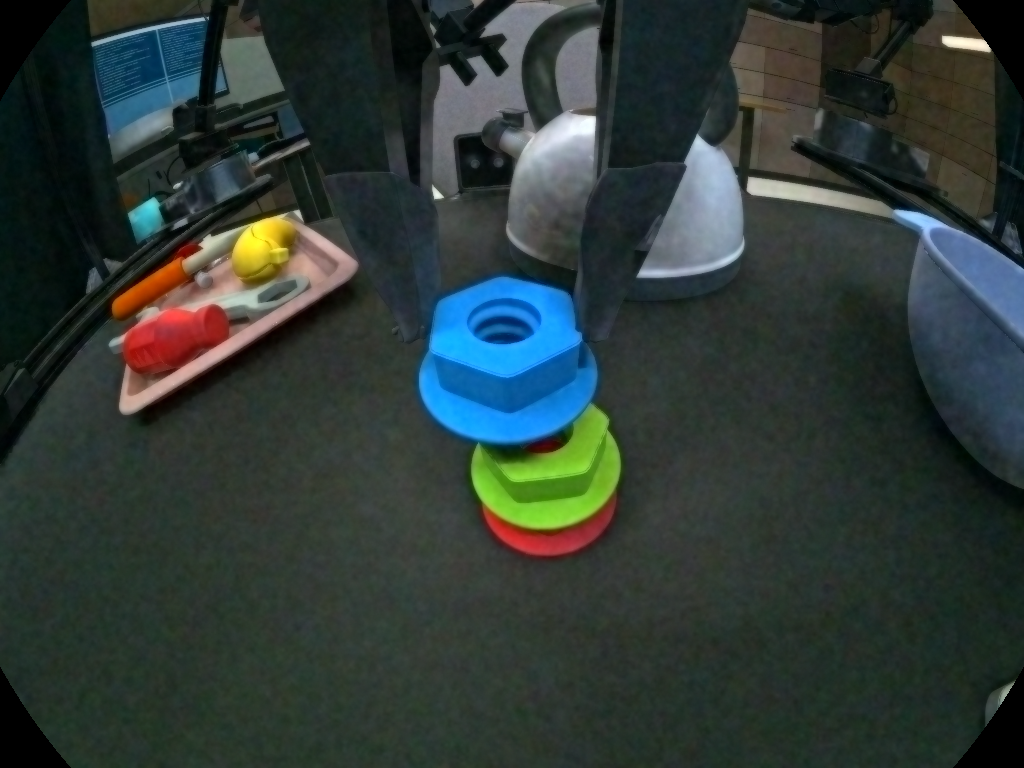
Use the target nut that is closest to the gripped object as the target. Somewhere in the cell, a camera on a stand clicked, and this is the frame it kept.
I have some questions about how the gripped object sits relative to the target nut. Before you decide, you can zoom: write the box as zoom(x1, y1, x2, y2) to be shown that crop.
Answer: zoom(370, 250, 660, 540)
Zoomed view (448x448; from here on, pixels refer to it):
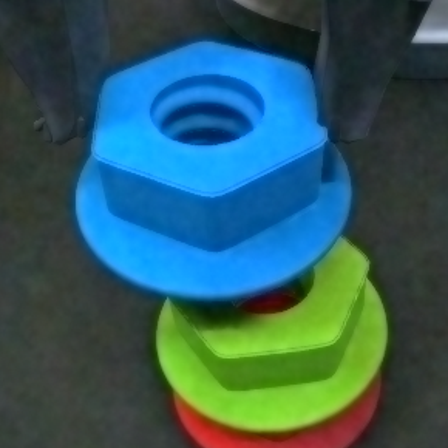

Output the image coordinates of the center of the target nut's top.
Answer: [266, 273]

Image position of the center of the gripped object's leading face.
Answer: [212, 189]

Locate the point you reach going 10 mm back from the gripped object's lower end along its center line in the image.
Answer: [208, 128]

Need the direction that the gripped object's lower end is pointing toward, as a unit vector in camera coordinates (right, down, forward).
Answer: [0.04, 0.68, 0.73]

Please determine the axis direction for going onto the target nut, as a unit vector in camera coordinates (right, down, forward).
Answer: [0.11, 0.72, 0.69]

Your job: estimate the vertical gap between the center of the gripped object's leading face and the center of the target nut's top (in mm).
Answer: 11.6

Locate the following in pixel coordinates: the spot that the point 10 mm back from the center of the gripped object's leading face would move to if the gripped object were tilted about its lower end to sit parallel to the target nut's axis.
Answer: [202, 125]

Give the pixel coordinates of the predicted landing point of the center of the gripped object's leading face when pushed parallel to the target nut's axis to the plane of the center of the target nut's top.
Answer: [222, 251]

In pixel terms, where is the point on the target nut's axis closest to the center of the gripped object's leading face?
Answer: [260, 211]

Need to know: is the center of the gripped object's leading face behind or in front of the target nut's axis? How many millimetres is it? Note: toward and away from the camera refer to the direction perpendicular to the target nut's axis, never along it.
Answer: 4.9 mm behind

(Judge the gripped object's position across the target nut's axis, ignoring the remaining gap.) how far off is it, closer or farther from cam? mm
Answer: farther, 4.9 mm

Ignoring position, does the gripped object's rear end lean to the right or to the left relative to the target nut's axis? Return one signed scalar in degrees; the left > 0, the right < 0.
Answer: -3.8

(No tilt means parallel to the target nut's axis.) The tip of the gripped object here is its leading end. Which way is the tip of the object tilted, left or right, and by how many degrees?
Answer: Left, 3.8 degrees

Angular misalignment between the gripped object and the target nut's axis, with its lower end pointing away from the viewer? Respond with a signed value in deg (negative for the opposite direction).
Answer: 3.7

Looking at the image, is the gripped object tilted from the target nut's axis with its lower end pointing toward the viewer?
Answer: No
